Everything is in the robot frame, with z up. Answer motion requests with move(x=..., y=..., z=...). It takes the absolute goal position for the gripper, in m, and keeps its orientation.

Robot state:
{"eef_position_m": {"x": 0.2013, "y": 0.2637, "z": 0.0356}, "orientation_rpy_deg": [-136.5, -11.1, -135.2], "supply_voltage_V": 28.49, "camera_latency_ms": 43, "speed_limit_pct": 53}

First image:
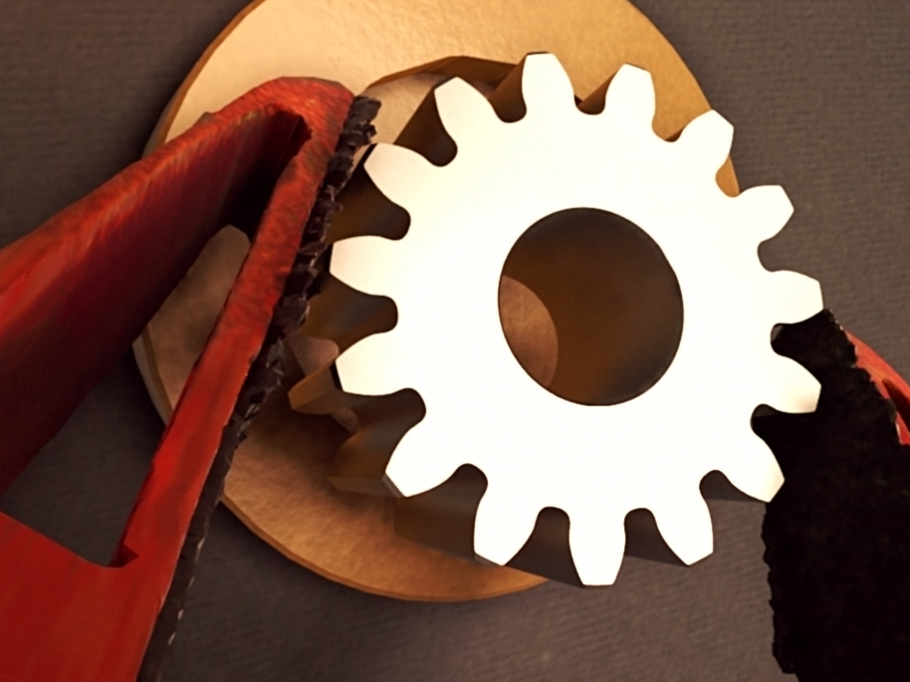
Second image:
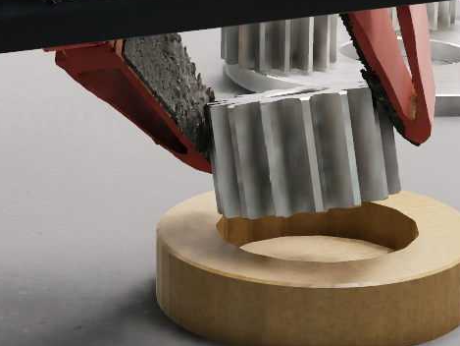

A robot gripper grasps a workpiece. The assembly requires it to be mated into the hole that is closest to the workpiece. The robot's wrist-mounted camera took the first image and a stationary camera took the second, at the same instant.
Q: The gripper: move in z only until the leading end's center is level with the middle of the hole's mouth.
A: move(x=0.2013, y=0.2637, z=0.0267)
